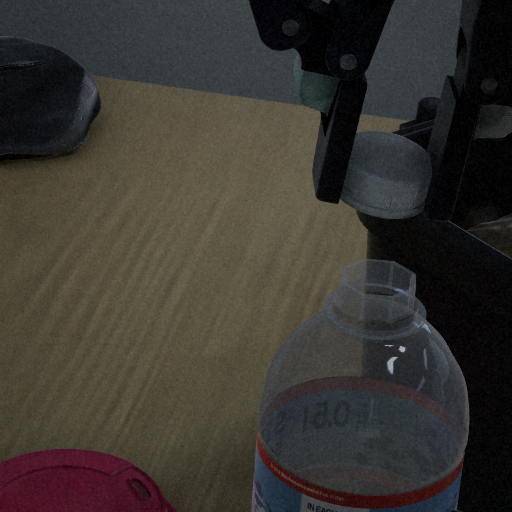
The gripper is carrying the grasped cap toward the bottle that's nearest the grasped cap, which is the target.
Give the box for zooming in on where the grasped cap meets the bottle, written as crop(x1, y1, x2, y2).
crop(260, 110, 480, 330)
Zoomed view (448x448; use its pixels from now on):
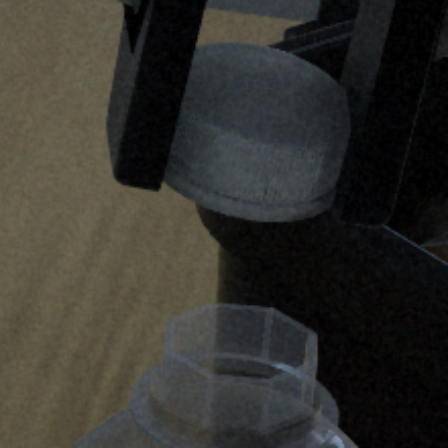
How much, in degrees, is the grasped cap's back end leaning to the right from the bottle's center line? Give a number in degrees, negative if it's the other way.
8.5
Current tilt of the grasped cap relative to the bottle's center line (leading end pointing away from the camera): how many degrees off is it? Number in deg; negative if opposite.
3.8
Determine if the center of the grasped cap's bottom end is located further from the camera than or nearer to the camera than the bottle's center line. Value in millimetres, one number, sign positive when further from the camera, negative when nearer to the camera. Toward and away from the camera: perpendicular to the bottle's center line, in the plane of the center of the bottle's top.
5
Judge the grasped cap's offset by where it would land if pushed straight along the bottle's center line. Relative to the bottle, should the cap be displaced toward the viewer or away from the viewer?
Toward the viewer
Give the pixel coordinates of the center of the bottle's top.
(241, 342)
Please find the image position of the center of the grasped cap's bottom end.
(241, 164)
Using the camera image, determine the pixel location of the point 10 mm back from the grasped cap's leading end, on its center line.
(258, 105)
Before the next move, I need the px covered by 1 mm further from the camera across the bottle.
3.5
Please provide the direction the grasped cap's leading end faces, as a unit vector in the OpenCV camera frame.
[-0.20, 0.81, 0.55]
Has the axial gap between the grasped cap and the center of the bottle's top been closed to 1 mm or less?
No
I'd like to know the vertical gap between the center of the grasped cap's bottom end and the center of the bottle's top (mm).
26
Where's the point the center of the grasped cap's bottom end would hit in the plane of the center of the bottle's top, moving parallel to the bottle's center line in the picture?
(224, 323)
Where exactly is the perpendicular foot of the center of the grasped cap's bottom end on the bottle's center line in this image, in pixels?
(258, 182)
